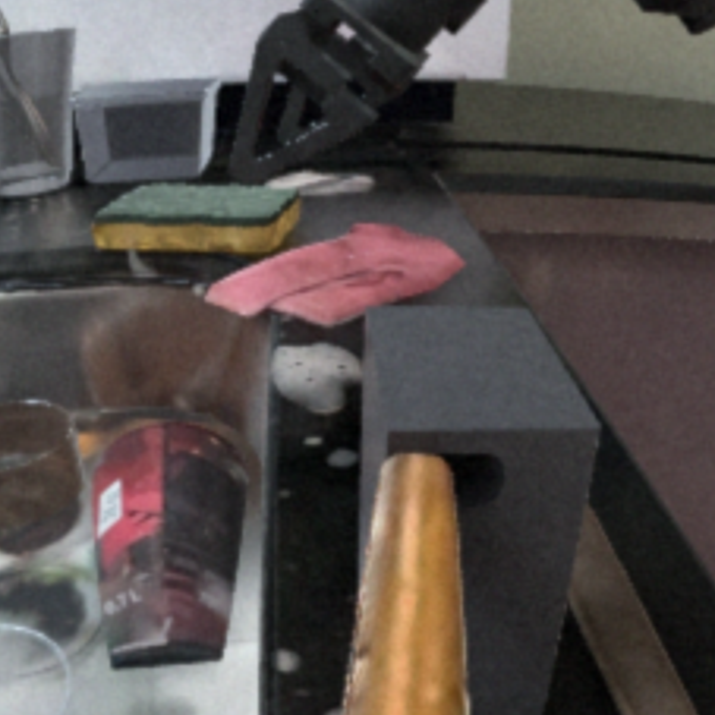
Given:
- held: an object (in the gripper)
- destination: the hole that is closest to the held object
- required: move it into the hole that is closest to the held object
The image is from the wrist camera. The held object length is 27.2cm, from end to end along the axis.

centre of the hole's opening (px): [459, 481]
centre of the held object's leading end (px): [415, 474]
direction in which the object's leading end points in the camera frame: [0.02, -0.58, 0.82]
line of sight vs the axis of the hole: 34°
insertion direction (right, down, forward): [-0.11, -0.51, 0.86]
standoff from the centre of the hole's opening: 1 mm
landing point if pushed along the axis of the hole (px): [414, 469]
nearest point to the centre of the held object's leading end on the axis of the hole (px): [460, 485]
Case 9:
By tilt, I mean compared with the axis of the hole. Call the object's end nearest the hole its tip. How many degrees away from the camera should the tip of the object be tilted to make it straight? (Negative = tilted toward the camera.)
3°
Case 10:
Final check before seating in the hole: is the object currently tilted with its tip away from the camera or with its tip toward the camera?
It is tilted with its tip 3° toward the camera.
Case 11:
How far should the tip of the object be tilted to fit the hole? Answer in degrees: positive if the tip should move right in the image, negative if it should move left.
-9°
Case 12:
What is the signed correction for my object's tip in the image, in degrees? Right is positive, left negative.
-9°
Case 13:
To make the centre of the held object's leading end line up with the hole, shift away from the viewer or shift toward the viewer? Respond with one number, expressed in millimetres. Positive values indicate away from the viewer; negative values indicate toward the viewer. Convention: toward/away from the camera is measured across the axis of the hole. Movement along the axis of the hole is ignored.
4
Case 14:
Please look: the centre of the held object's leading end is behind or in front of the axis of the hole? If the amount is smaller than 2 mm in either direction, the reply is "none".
in front
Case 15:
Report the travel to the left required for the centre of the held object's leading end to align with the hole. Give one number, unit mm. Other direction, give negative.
-6
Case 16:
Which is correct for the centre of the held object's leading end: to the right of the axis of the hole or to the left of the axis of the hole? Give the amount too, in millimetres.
left, 6 mm
